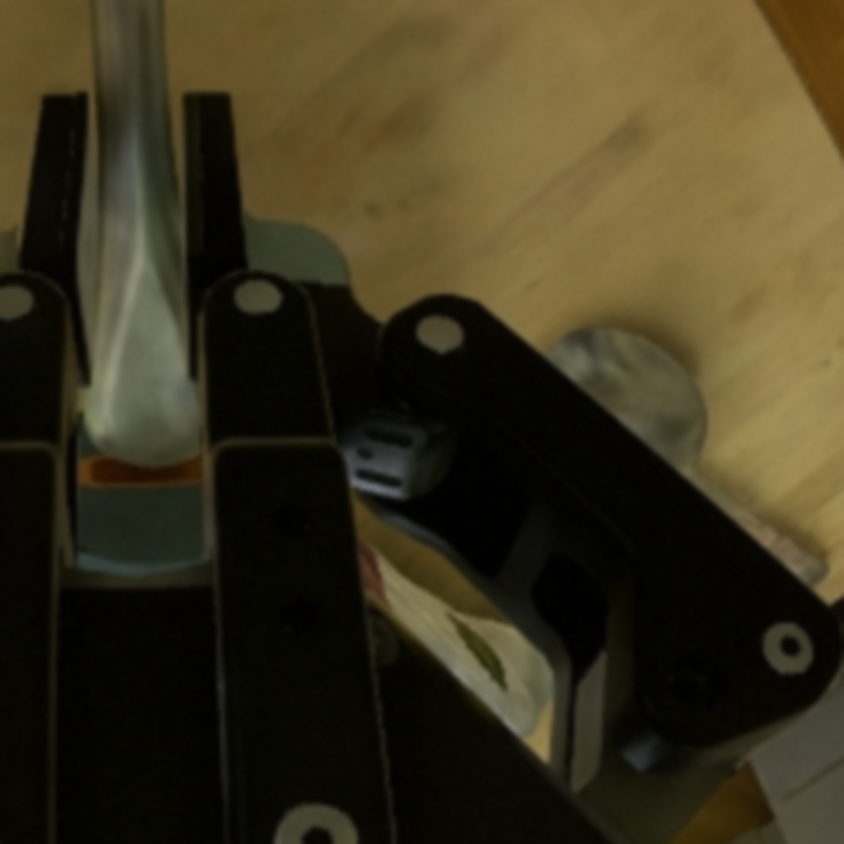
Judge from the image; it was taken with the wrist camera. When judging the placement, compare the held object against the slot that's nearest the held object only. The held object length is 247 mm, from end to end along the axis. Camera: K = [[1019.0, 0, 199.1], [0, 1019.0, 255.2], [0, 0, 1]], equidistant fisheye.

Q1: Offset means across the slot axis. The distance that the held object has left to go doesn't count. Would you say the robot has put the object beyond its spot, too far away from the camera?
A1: No
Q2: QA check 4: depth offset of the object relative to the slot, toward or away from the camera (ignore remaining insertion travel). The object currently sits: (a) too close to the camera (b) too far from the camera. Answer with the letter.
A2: a
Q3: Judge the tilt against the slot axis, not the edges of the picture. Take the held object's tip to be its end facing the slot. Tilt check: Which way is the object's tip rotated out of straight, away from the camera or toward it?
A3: The tip is rotated 12° away from the camera.
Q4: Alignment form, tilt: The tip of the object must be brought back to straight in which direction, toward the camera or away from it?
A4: The tip must be brought back 12° toward the camera.
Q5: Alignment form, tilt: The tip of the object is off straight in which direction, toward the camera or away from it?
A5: The tip is off straight by 12° away from the camera.
